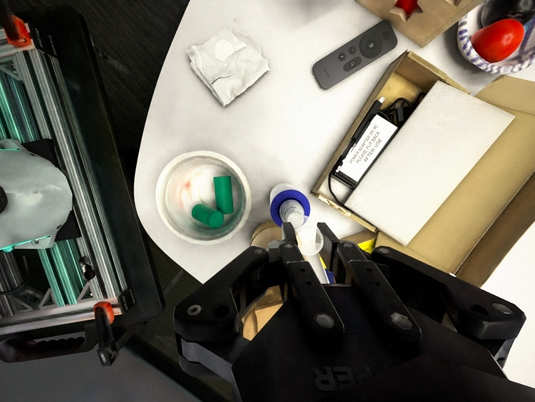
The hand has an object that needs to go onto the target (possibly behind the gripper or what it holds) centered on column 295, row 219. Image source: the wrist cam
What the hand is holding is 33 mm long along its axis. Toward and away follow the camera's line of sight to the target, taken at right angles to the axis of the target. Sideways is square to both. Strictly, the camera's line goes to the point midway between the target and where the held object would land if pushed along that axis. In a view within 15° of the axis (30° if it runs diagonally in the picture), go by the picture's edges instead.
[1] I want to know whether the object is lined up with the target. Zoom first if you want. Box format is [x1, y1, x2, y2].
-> [250, 180, 350, 280]
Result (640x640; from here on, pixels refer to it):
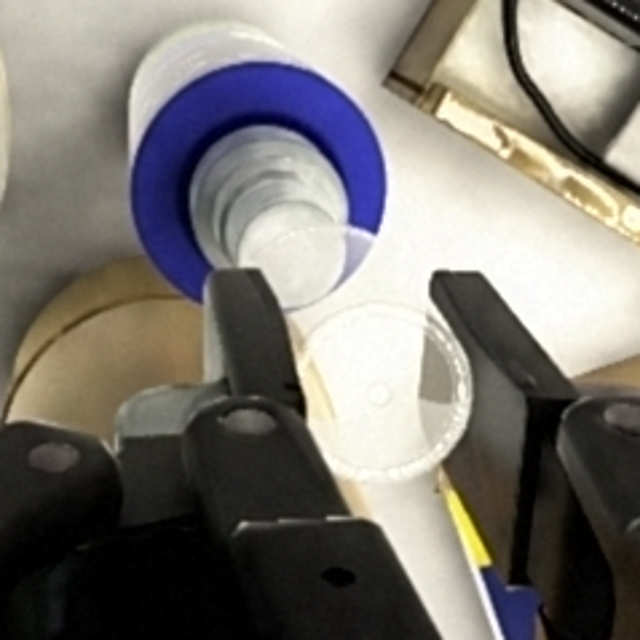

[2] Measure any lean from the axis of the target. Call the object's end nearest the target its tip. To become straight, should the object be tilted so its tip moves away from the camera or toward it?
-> It should be tilted so its tip moves toward the camera.

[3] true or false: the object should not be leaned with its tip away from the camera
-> true

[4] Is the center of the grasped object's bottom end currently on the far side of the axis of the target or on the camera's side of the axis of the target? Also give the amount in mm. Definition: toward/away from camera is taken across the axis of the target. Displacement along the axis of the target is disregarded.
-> far side, 2.0 mm

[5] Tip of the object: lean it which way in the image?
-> Right

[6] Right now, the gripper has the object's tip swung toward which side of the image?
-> Left

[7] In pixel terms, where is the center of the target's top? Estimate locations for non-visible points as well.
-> (290, 255)

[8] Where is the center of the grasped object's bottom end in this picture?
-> (325, 324)

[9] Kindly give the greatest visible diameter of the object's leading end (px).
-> 204 px

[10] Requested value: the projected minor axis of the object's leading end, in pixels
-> 198 px

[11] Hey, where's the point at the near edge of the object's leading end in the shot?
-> (281, 234)

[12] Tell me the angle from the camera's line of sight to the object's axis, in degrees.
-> 17°

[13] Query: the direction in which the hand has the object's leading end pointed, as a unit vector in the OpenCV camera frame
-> [-0.02, -0.10, 0.99]

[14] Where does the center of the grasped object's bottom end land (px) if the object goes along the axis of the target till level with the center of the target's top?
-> (296, 265)

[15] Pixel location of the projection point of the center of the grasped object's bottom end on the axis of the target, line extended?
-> (318, 311)

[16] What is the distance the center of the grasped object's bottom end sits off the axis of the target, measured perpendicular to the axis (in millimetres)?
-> 2.0 mm
